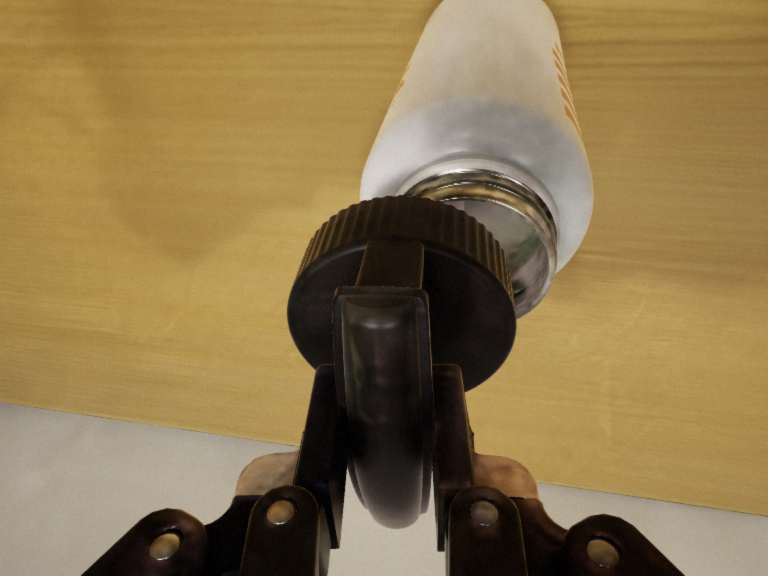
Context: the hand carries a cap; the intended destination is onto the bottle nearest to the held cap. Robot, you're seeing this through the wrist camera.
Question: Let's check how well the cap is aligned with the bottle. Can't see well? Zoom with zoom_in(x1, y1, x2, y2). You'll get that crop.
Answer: zoom_in(200, 30, 670, 500)
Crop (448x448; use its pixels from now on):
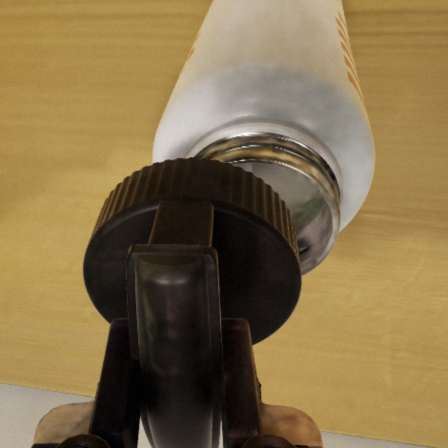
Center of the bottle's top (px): [253, 228]
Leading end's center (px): [195, 242]
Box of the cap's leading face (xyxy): [98, 156, 295, 309]
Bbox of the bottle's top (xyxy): [174, 158, 337, 286]
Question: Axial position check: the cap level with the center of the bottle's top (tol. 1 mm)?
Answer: No
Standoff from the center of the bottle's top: 13.0 mm
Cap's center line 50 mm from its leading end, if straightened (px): [166, 360]
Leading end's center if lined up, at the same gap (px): [251, 252]
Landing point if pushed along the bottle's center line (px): [200, 219]
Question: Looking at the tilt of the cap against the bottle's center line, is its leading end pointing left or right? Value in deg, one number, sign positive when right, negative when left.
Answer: -5.0
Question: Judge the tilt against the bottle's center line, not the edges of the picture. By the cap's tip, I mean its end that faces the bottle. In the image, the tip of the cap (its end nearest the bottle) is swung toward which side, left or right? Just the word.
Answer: left
